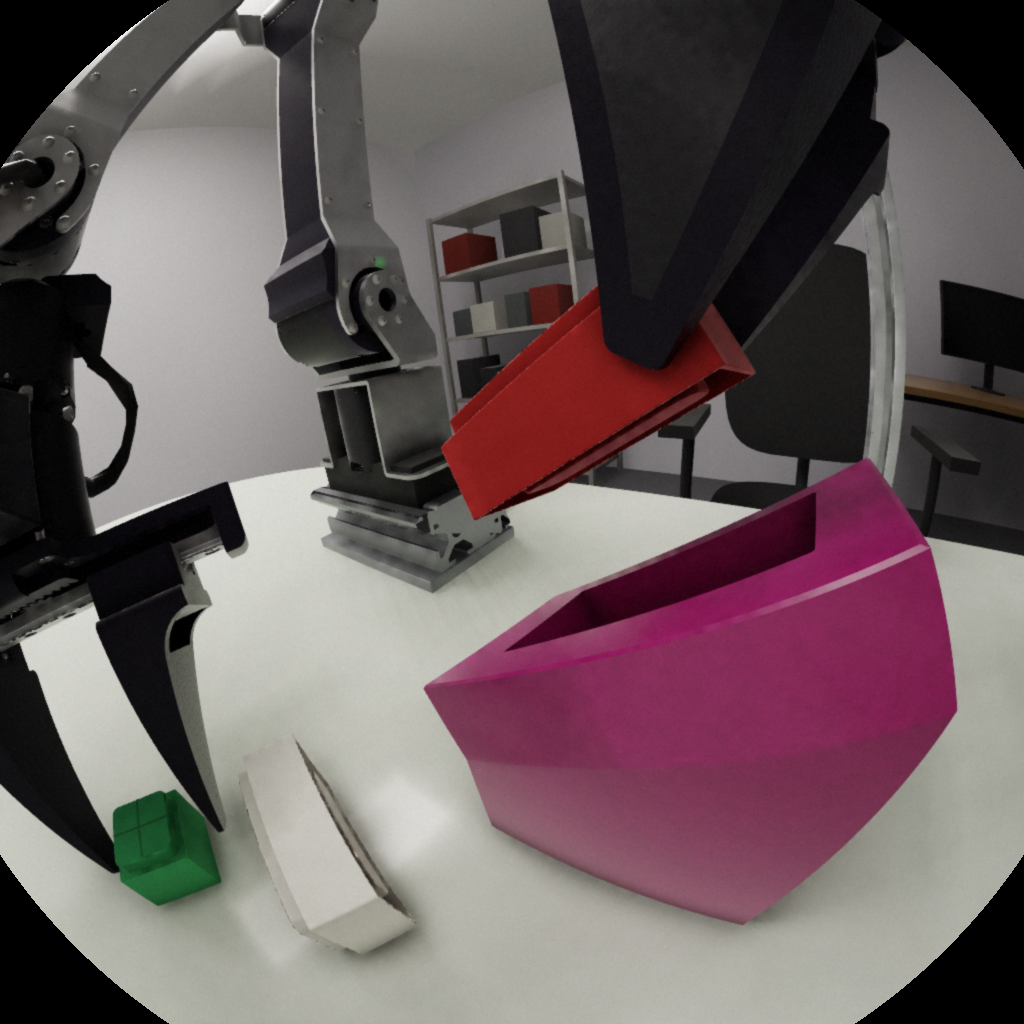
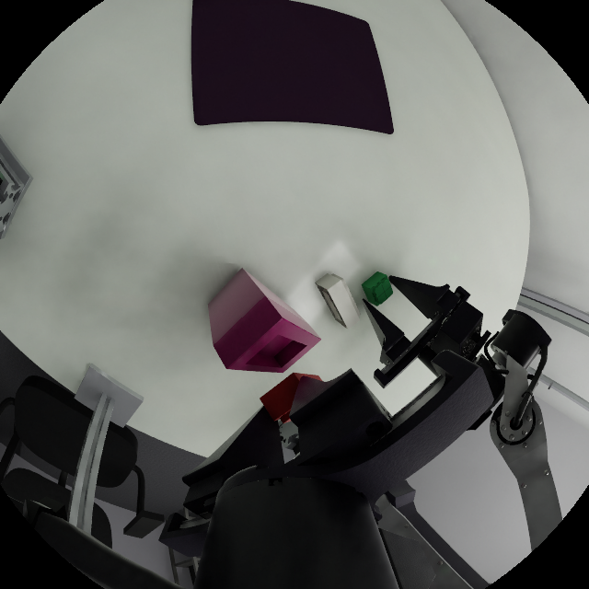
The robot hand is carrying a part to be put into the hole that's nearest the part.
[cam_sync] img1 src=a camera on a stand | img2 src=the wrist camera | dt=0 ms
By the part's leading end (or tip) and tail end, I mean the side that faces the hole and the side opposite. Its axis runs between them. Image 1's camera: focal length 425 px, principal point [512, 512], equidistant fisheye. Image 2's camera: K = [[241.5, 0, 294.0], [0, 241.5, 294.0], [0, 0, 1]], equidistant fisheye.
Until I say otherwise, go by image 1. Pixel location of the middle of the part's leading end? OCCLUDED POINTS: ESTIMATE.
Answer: [612, 447]
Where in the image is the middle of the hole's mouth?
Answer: [659, 579]
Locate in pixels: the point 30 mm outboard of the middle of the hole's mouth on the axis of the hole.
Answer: [588, 444]
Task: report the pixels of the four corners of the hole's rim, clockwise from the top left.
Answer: [502, 652], [582, 591], [815, 491], [814, 550]
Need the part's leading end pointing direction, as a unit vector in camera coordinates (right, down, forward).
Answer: [0.43, 0.90, -0.08]
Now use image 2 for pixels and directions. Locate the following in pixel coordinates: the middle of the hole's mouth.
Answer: [280, 353]
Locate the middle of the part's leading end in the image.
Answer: [292, 385]
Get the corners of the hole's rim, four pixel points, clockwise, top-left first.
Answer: [244, 364], [278, 334], [307, 345], [281, 367]
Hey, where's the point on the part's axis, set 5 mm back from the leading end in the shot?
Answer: [296, 390]
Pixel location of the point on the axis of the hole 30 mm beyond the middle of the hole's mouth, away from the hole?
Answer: [301, 382]
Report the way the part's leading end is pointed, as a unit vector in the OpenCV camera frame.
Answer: [-0.55, -0.67, 0.49]
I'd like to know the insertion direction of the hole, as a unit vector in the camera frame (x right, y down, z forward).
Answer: [-0.58, -0.67, 0.47]
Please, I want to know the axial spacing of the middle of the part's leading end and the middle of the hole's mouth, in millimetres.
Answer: 27.8
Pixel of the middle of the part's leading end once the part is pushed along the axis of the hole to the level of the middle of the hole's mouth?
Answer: [273, 359]
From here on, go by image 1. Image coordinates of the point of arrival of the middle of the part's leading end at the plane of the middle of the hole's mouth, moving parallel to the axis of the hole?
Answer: [674, 565]
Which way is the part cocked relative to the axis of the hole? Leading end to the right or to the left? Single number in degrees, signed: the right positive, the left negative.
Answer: -2
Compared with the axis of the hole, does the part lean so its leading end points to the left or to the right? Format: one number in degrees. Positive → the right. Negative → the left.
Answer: -2
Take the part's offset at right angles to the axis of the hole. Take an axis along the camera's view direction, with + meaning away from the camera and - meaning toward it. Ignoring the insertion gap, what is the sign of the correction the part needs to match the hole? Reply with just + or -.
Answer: -
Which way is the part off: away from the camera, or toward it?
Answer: away
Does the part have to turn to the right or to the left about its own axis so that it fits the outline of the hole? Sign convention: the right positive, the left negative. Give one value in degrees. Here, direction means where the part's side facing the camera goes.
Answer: +1
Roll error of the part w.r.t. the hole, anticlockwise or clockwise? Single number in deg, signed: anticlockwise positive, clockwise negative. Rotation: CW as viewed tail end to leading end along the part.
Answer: -1
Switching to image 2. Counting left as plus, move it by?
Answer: -7.1 mm
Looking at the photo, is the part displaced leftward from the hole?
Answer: Yes
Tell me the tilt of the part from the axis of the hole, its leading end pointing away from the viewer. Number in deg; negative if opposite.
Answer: +1
